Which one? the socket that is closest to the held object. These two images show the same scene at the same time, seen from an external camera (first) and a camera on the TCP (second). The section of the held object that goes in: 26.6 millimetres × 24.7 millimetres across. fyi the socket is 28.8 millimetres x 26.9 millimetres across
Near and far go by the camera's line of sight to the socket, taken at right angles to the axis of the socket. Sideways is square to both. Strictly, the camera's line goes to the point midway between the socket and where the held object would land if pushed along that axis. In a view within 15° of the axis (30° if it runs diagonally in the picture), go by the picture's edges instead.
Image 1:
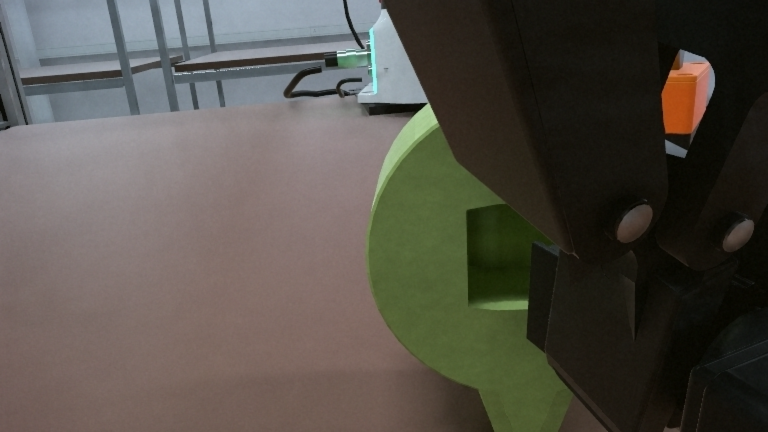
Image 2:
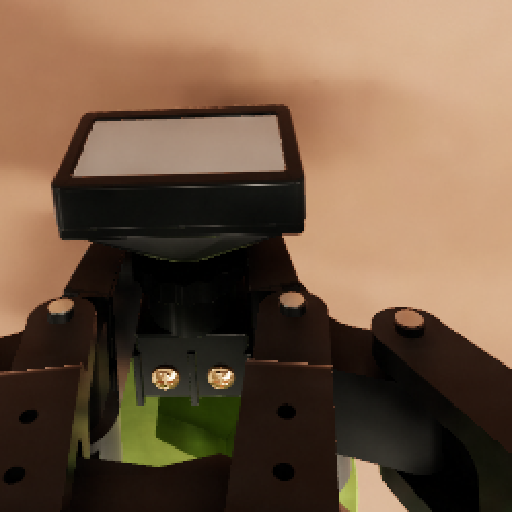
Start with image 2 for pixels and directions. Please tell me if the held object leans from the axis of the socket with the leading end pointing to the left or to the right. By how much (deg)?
26° right
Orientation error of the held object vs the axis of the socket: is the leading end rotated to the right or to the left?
right
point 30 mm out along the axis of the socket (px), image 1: (559, 321)
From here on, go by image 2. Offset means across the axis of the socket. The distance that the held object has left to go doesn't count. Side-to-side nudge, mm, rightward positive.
8.3 mm
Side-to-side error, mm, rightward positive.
-8.3 mm
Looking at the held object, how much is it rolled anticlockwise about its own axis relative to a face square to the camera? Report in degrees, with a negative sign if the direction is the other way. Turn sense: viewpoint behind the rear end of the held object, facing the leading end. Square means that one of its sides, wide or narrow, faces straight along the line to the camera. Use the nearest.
-6
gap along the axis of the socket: 9.5 mm
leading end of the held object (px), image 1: (578, 277)
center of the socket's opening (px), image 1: (529, 257)
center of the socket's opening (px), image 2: (214, 405)
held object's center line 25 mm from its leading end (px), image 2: (190, 273)
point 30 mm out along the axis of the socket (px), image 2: (266, 317)
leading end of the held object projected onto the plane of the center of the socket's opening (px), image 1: (567, 259)
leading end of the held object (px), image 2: (197, 362)
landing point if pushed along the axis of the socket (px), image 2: (182, 389)
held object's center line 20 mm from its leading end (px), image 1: (652, 321)
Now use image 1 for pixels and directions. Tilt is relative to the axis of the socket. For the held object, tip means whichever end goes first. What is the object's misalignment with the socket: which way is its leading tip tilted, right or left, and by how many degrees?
Left, 22 degrees
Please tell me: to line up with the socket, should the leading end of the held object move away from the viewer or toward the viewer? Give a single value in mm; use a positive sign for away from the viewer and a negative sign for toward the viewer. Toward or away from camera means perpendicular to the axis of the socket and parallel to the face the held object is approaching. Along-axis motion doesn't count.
-4.8
